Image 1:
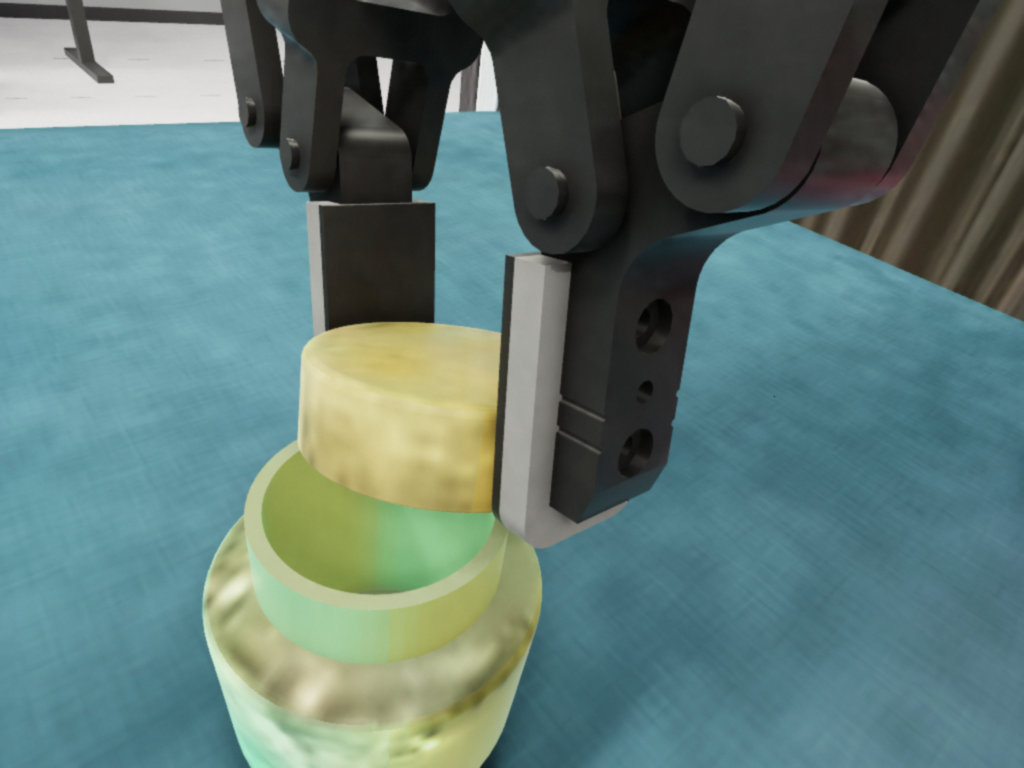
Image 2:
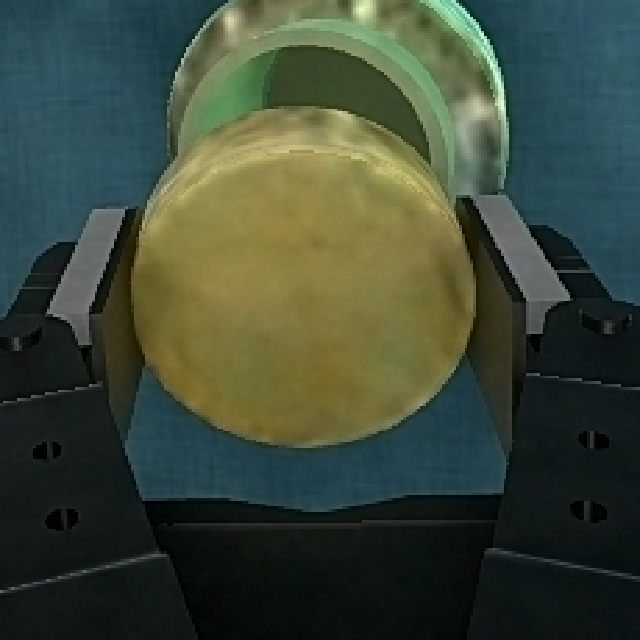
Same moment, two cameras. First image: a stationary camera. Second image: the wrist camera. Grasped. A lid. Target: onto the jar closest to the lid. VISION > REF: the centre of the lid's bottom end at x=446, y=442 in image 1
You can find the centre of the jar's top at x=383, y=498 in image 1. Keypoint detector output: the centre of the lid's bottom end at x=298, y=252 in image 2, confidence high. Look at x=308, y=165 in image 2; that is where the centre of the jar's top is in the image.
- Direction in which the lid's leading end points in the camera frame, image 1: [-0.14, 0.95, 0.29]
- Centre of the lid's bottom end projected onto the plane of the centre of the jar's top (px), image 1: x=443, y=474
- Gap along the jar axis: 7.2 mm
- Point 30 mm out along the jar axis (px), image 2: x=260, y=221
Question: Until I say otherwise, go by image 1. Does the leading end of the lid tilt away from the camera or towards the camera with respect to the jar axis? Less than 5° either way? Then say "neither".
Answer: Towards
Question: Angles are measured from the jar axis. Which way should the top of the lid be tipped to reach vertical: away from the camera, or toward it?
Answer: toward
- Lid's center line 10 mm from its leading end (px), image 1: x=453, y=386
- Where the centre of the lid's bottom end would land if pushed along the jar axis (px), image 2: x=308, y=237
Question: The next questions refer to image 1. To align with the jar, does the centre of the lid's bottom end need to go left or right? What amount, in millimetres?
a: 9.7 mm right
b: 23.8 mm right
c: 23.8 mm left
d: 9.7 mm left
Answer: d
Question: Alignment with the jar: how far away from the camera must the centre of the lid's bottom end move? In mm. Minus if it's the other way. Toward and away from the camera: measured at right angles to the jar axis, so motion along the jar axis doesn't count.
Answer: -6.2
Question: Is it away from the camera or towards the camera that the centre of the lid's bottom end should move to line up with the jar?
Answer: Towards
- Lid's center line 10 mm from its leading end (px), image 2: x=300, y=288
